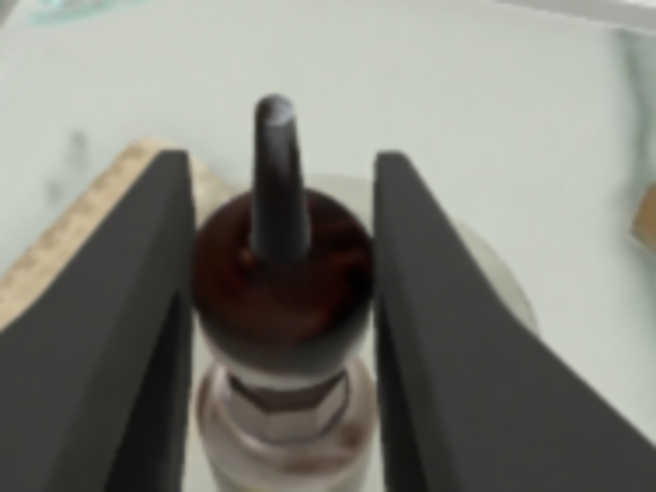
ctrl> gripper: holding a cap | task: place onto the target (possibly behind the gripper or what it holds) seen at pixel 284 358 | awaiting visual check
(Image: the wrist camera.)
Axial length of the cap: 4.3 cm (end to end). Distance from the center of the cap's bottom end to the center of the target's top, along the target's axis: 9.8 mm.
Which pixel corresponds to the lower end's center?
x=284, y=315
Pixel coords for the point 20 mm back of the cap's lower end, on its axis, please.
x=280, y=235
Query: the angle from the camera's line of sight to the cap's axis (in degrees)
24
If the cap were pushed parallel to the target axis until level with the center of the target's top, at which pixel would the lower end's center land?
x=286, y=347
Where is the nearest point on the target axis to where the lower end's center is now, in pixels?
x=282, y=327
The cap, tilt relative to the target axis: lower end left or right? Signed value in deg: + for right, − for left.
0
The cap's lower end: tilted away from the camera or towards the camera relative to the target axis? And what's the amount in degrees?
1 degree away
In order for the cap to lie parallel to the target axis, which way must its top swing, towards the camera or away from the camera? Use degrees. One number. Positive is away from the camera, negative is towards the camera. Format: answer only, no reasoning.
1
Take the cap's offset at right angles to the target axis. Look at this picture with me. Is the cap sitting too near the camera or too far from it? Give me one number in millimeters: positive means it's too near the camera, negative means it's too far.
-1.5 mm
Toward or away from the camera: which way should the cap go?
Toward the camera
